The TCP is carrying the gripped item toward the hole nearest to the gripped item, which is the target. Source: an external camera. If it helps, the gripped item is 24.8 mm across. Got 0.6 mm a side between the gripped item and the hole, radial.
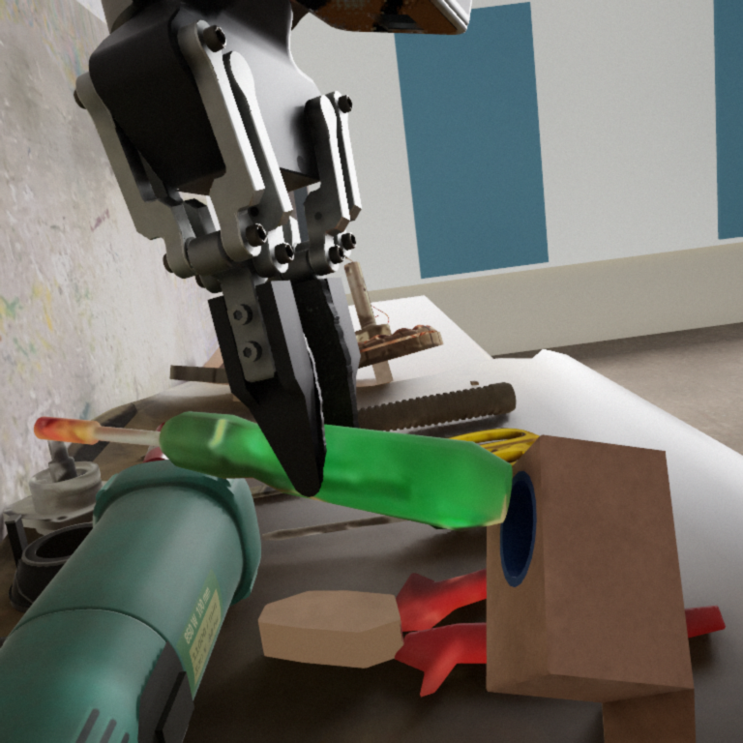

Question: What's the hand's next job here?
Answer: Tilt the gripped item's rear end 2° down in the image and 26° towards the camera, pivoting on its leading end. Move the gripped item 9.0 mm down in the image and 2.1 mm away from the camera. Then slide it straight in.
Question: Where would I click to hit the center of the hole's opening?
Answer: (516, 528)
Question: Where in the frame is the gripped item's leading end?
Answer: (506, 493)
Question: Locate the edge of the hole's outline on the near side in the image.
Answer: (532, 531)
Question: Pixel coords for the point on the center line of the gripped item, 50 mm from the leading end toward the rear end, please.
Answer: (337, 466)
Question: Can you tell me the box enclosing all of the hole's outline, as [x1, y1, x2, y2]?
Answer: [502, 480, 533, 577]
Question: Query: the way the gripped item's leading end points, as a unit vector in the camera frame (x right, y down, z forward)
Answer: [0.93, 0.10, -0.35]
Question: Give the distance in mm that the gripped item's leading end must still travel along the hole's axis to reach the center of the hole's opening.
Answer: 4.3 mm
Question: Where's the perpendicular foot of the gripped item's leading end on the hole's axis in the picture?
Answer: (501, 526)
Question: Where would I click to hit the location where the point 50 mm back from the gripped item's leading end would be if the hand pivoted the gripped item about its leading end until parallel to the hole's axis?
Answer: (323, 470)
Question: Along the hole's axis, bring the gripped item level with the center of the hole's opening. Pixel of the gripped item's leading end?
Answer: (522, 494)
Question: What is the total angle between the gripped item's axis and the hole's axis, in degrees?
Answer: 26°
